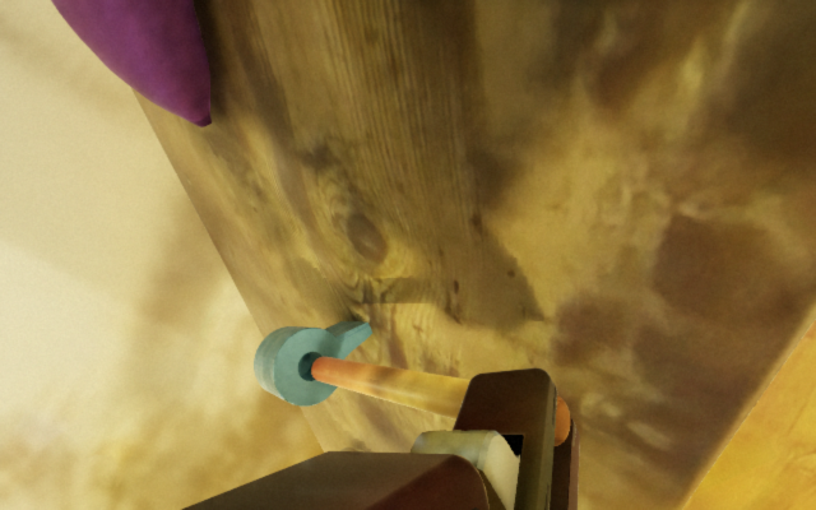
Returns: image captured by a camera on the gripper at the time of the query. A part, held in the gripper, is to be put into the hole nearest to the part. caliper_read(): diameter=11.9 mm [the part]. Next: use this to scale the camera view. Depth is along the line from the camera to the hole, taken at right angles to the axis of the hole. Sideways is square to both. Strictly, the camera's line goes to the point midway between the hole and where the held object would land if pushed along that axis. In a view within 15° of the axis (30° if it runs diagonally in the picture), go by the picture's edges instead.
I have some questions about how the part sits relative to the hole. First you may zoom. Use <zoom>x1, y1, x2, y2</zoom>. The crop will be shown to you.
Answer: <zoom>280, 290, 410, 420</zoom>
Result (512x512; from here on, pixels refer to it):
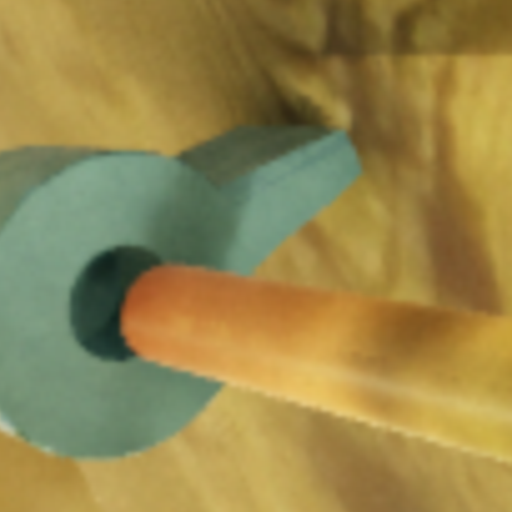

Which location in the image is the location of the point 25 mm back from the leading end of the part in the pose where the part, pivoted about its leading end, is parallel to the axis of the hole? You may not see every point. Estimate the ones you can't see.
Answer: (250, 334)

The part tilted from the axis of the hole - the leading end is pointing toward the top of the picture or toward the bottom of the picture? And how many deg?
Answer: 1 degree down

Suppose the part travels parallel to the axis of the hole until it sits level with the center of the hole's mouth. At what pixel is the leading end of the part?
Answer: (157, 310)

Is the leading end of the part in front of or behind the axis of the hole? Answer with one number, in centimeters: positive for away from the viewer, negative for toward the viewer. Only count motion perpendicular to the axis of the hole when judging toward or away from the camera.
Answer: 0.49

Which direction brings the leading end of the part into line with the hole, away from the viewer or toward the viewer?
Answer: Toward

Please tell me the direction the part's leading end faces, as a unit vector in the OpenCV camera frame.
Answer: [-0.63, 0.14, 0.76]

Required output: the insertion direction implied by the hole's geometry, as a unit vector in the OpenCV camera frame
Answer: [-0.61, 0.13, 0.78]

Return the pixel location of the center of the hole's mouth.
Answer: (122, 302)

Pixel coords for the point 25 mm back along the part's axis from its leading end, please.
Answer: (255, 332)

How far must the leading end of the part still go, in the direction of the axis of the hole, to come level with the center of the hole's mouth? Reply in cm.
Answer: 0.01 cm

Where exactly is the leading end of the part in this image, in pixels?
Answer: (157, 310)

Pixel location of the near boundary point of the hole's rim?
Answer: (71, 289)
